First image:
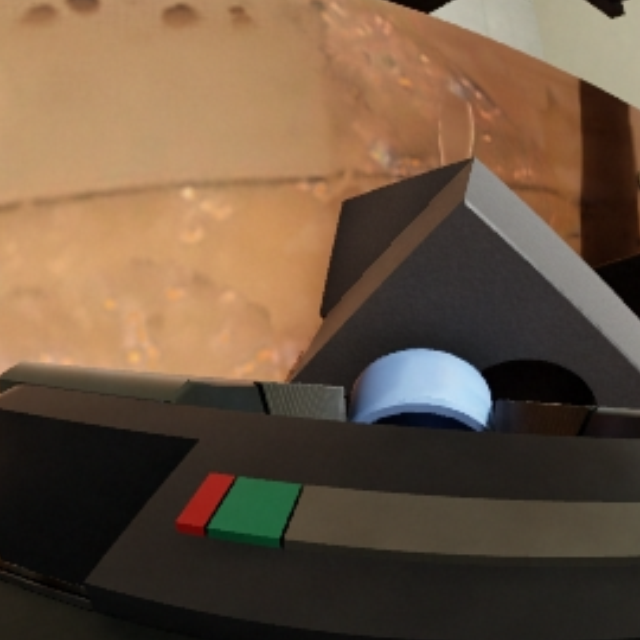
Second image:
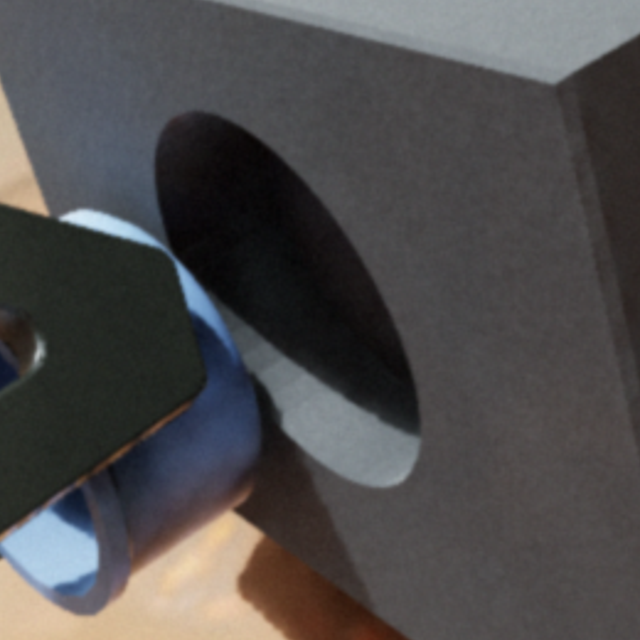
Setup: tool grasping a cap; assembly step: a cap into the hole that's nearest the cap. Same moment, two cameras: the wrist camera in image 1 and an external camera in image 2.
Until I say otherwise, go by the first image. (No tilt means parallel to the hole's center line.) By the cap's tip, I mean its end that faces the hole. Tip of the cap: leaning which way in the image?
Left

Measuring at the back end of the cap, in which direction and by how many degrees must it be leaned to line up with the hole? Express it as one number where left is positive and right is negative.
+7°

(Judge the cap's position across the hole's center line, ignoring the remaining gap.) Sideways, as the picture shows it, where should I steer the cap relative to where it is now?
Further right

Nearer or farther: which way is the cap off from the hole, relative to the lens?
Nearer

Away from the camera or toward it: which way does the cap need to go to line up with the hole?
away

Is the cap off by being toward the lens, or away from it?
Toward the lens, 4.6 mm.
